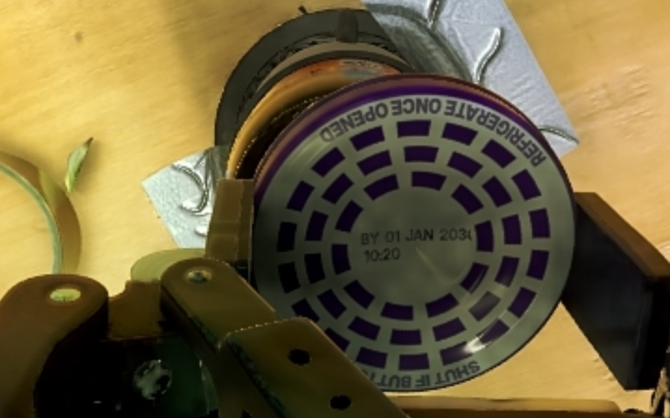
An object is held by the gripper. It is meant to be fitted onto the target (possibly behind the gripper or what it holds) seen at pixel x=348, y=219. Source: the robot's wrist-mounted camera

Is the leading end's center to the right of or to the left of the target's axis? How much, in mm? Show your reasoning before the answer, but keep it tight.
Leading end at (406, 231), target at (348, 219)
Gap along the axis ≈ 36.2 mm
Pushed straight on, it lands at (393, 193)
Its miss has a component of 45.0 px to the right
Scale that way ≈ 4.04 px/mm
Offset = 45.0 / 4.04 = 11.1 mm
Final answer: right, 11.1 mm
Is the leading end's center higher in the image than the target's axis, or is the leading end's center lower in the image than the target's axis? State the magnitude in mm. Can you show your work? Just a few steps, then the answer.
Leading end at (406, 231), target at (348, 219)
Gap along the axis ≈ 36.2 mm
Pushed straight on, it lands at (393, 193)
Its miss has a component of 26.2 px toward the top of the picture
Scale that way ≈ 3.94 px/mm
Offset = 26.2 / 3.94 = 6.6 mm
Final answer: higher, 6.6 mm
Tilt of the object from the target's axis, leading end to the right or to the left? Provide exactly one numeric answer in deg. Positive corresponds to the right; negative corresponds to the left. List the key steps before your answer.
Leading end at (406, 231)
10 mm back along its center line: (414, 252)
If it were straight, that would be at (410, 244)
The difference has a component of 4.4 px to the right
At about 5.26 px/mm, that's 4.4 / 5.26 = 0.8 mm
Its rear end leans asin(0.8 / 10) = 5° that way, so its leading end points to the left
Final answer: -5
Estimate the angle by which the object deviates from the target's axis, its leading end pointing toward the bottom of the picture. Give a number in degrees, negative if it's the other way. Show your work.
Leading end at (406, 231)
10 mm back along its center line: (414, 252)
If it were straight, that would be at (410, 244)
The difference has a component of 8.5 px toward the bottom of the picture
At about 5.08 px/mm, that's 8.5 / 5.08 = 1.7 mm
Its rear end leans asin(1.7 / 10) = 10° that way, so its leading end points toward the top of the picture
Final answer: -10
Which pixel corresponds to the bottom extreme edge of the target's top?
(347, 334)
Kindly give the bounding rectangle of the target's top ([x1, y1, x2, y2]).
[230, 102, 466, 332]
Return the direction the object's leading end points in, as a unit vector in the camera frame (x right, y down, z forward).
[-0.04, -0.30, 0.95]
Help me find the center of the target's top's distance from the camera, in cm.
20.4 cm
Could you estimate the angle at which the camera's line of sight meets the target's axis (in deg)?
14 degrees
